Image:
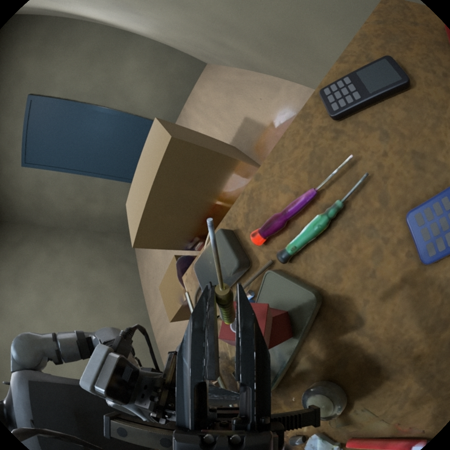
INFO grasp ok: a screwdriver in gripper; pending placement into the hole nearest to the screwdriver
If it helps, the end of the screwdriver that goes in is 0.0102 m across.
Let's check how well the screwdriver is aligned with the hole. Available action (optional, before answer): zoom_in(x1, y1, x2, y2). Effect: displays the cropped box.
zoom_in(180, 260, 280, 360)
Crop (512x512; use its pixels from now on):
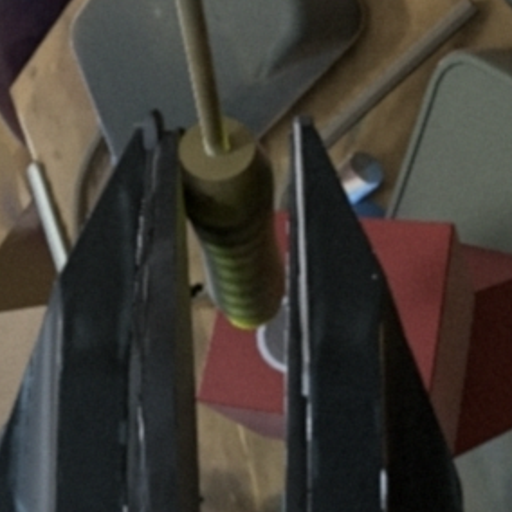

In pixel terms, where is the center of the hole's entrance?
(298, 333)

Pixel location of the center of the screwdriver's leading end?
(252, 302)

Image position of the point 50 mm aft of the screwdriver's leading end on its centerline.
(205, 95)

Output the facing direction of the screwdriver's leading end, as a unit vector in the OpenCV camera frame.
[0.11, 0.77, 0.63]

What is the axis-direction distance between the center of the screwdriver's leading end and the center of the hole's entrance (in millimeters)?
31.5 mm

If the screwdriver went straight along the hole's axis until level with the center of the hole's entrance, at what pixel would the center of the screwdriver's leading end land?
(303, 350)

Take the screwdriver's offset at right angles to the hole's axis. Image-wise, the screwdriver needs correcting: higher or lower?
Higher

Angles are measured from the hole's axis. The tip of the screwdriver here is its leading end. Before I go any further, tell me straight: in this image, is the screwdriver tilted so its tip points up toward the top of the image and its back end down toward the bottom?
No

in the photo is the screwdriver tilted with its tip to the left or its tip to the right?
left

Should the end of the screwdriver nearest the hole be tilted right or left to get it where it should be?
right
